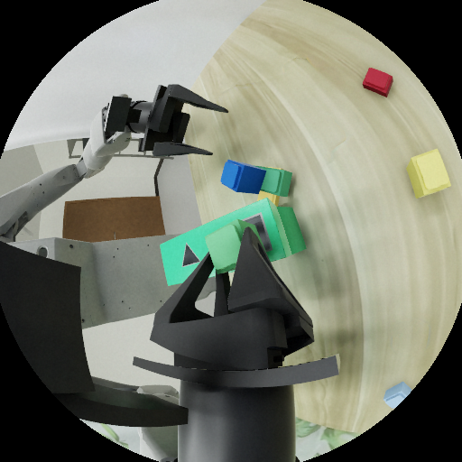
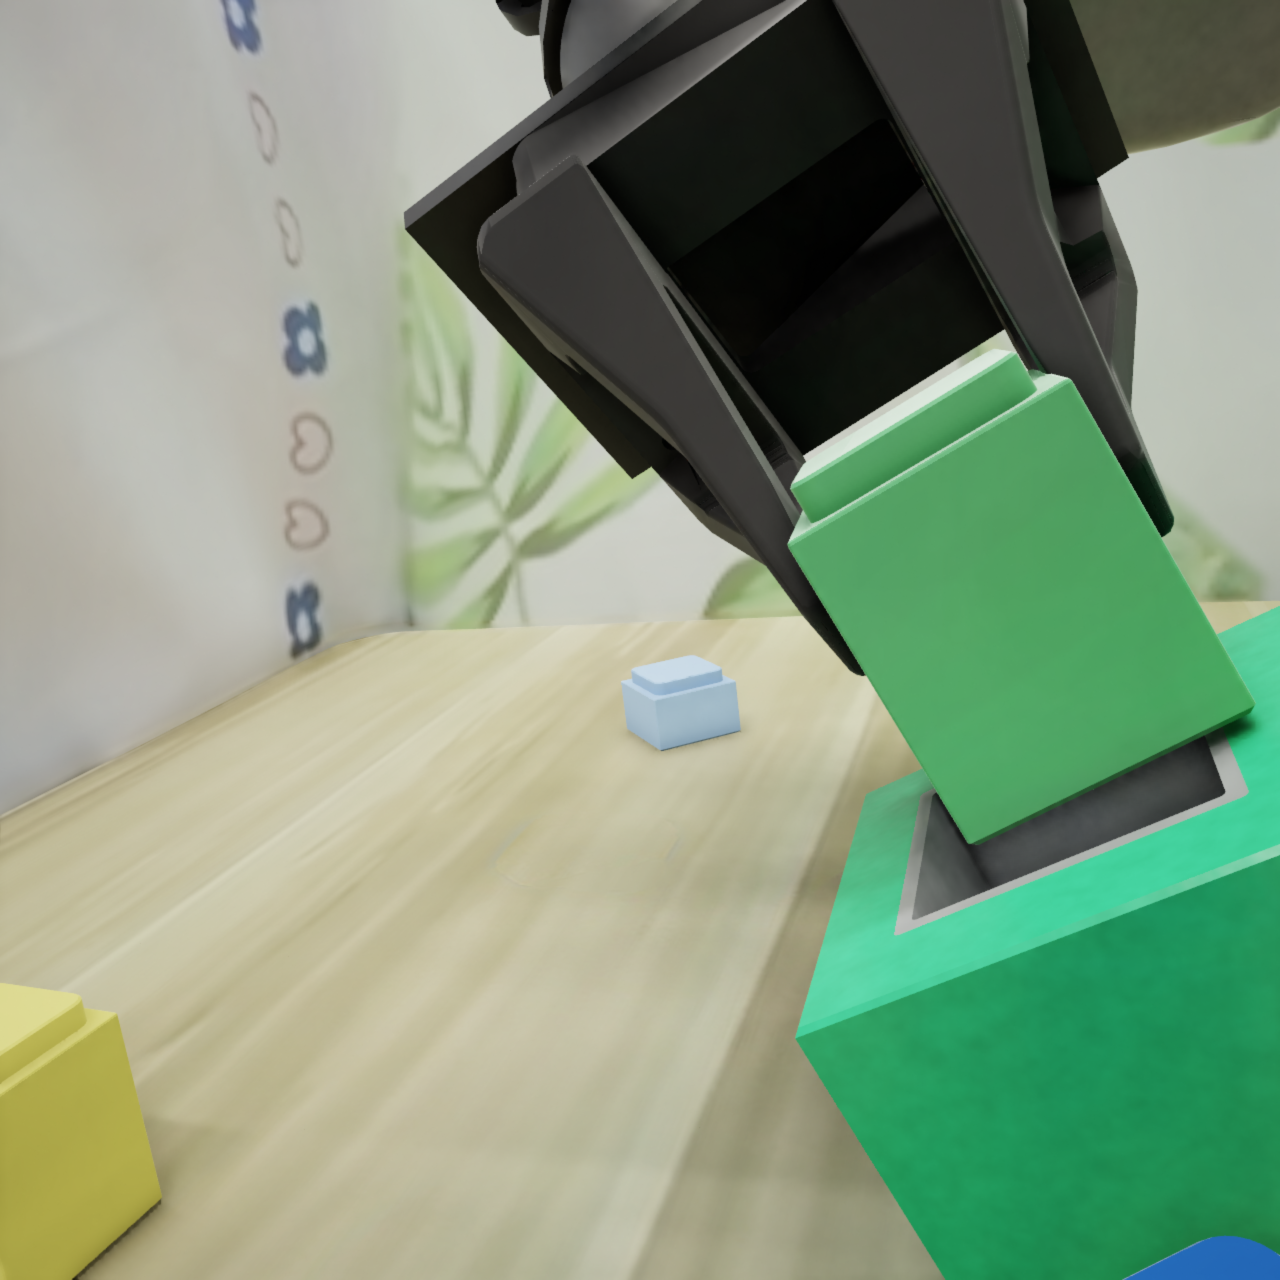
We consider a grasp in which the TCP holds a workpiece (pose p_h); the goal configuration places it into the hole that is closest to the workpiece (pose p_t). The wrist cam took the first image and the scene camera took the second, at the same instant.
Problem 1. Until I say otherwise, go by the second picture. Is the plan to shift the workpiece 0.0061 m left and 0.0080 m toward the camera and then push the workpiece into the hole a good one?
No. Turn the workpiece 7 degrees clockwise, as seen from its rear end. Then make that move, and push it straight in.
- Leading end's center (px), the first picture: (246, 247)
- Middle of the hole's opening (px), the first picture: (249, 236)
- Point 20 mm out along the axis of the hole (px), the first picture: (240, 235)
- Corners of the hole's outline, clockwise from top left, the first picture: (230, 226), (260, 214), (270, 248), (238, 258)
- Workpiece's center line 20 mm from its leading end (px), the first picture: (237, 247)
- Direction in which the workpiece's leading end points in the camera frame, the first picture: [0.46, 0.08, 0.88]
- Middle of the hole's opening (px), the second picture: (1056, 794)
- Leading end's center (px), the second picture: (1087, 736)
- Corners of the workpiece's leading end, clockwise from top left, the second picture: (955, 754), (1187, 636), (1261, 711), (971, 851)
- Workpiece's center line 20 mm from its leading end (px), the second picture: (1000, 588)
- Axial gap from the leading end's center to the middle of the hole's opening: 0.0015 m
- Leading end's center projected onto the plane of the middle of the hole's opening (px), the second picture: (1093, 747)
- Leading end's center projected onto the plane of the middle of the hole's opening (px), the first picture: (247, 247)
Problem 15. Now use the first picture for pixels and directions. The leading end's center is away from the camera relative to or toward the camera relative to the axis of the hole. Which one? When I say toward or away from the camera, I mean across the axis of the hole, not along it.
Away
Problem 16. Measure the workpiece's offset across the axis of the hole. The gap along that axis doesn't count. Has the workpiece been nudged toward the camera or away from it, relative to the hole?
Away from it
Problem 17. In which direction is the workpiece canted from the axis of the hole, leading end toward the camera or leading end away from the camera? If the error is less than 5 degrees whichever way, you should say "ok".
ok
